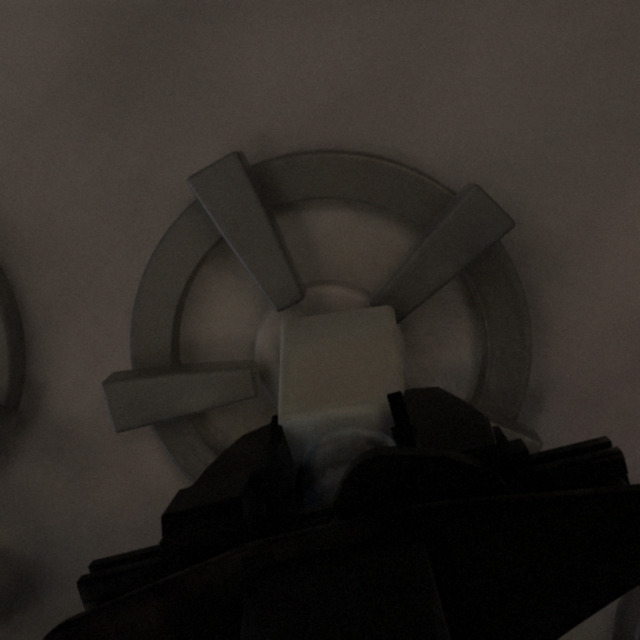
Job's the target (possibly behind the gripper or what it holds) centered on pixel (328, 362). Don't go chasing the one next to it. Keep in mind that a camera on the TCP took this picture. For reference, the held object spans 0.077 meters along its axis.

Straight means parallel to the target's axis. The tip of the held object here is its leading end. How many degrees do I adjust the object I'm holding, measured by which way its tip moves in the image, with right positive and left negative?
2°

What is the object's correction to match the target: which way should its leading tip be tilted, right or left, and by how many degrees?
Right, 2 degrees

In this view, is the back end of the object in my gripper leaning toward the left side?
No

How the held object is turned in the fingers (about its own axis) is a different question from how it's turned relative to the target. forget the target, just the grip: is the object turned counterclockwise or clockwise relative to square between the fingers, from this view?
clockwise

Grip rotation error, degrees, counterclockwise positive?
-7°

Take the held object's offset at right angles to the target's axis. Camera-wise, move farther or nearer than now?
Farther

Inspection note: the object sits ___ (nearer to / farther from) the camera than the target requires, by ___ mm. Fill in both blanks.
Nearer to, 4 mm

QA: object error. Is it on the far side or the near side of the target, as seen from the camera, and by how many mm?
Near side, 4 mm

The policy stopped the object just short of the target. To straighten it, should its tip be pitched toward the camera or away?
Its tip should be pitched away from the camera.

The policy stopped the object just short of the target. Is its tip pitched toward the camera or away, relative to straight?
Its tip is pitched toward the camera.

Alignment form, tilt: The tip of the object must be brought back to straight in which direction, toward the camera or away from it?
The tip must be brought back 8° away from the camera.

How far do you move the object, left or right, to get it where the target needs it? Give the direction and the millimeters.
5 mm left
